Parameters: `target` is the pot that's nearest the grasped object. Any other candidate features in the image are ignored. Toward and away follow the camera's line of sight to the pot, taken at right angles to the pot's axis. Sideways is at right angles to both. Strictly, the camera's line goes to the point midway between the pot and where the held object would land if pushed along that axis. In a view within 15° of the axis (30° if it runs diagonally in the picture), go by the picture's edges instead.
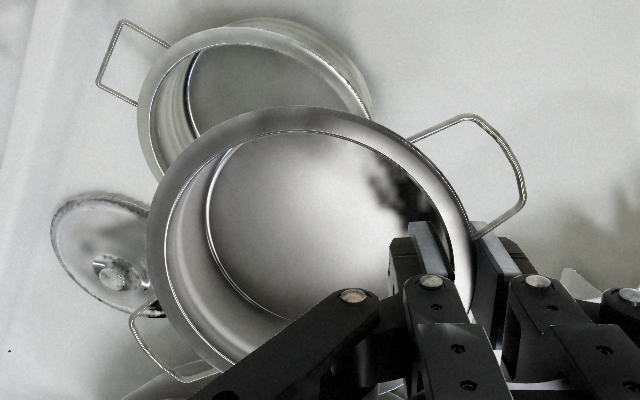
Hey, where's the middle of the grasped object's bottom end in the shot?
[318, 229]

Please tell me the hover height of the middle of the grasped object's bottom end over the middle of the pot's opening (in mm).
30 mm

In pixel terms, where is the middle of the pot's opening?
[253, 153]

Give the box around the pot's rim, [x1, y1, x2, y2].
[150, 45, 363, 239]

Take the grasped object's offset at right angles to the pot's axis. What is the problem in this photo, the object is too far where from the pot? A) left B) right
B

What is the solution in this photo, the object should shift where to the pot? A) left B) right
A

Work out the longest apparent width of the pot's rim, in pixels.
226 px

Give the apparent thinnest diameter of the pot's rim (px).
181 px

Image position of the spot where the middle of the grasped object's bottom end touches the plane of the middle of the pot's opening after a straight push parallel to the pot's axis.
[335, 183]

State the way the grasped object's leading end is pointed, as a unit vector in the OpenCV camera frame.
[0.14, -0.37, 0.92]

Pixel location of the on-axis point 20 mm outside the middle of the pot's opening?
[236, 181]

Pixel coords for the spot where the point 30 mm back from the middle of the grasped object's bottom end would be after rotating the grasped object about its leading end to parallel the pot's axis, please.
[297, 290]

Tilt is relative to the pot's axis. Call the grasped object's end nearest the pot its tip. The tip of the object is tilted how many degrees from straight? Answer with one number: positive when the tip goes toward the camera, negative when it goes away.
-14°

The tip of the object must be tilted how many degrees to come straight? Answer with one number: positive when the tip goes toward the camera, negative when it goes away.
+14°

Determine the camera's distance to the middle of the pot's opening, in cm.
20.9 cm
